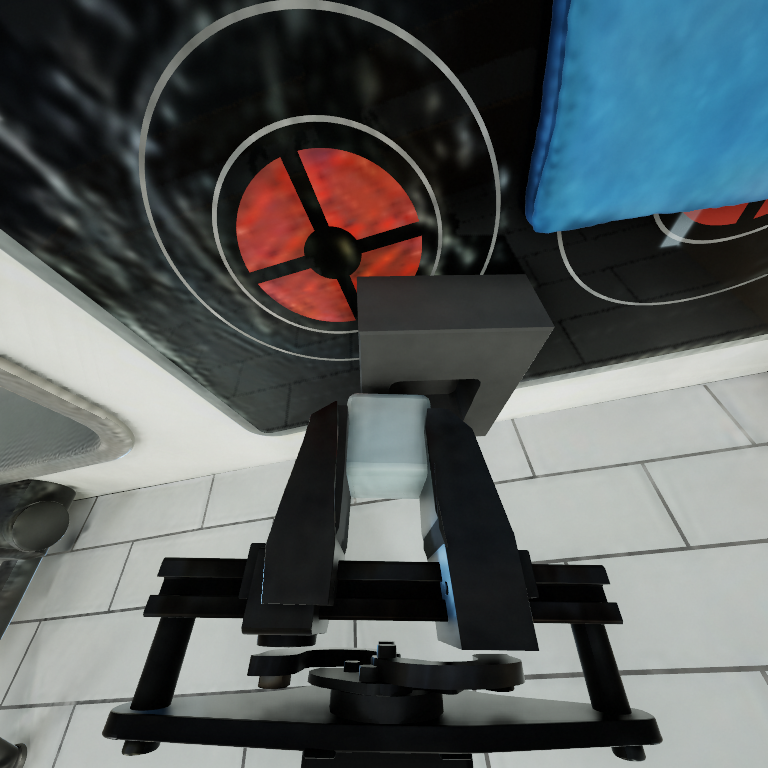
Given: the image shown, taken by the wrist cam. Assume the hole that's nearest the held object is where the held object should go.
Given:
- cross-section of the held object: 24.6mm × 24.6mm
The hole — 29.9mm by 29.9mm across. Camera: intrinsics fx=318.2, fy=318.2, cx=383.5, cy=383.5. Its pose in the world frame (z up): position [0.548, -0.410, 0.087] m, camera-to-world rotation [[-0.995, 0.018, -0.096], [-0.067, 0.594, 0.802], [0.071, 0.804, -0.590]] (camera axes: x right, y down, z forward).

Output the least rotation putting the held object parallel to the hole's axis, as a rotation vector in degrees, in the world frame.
[1, -5, 0]
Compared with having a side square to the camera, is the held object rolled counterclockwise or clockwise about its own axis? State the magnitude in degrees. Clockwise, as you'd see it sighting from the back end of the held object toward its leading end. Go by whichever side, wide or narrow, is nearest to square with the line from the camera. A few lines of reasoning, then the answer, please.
Across its leading end, its midline runs from (350, 411) to (424, 413)
Square to the camera, that would run from (350, 412) to (424, 412)
So it's rolled about 2° clockwise
Final answer: 2° clockwise
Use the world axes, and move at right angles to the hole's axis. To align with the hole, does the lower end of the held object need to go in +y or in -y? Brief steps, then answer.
Move right ≈ 14.5 mm, along [-0.98, -0.20, 0.00]
Move away from the camera ≈ 7.9 mm, along [-0.20, 0.98, 0.00]
y: 14.5 × -0.2 + 7.9 × 0.98 = 4.8 mm
Final answer: +y
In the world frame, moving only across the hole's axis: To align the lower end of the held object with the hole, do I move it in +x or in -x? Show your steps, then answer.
Move right ≈ 14.5 mm, along [-0.98, -0.20, 0.00]
Move away from the camera ≈ 7.9 mm, along [-0.20, 0.98, 0.00]
x: 14.5 × -0.98 + 7.9 × -0.2 = -15.8 mm
Final answer: -x
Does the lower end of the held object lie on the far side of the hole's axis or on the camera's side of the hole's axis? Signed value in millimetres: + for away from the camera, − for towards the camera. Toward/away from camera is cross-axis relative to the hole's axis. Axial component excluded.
-7.9
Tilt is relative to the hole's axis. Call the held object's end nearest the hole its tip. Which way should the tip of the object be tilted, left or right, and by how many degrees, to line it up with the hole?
Left, 5 degrees
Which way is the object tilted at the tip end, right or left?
Right
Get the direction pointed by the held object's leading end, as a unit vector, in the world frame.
[-0.08, -0.01, -1.00]
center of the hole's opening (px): (429, 405)
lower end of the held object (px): (387, 412)
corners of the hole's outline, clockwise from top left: (389, 381), (483, 378), (461, 424), (386, 428)
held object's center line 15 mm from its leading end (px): (387, 455)
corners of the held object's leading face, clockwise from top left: (348, 390), (430, 392), (420, 430), (352, 428)
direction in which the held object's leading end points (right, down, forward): [0.01, -0.81, 0.58]
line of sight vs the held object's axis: 59°
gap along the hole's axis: 5.2 mm
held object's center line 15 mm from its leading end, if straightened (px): (391, 455)
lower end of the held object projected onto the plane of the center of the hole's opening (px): (386, 399)
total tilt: 5°
